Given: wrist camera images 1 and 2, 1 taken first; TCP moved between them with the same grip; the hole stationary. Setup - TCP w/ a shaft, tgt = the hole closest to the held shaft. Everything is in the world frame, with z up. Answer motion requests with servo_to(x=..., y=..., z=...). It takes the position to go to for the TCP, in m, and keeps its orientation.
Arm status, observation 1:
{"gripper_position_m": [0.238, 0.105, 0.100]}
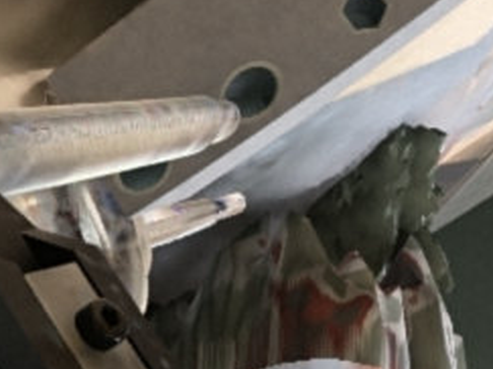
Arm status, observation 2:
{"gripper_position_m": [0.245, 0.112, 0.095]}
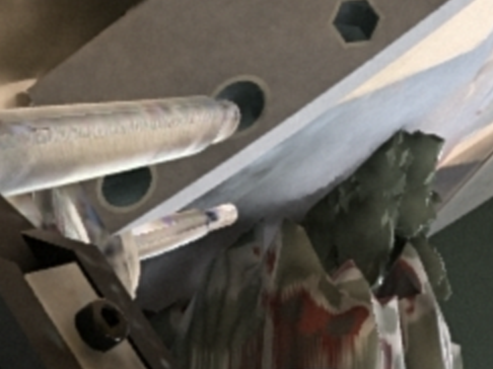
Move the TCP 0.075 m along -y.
servo_to(x=0.245, y=0.037, z=0.095)
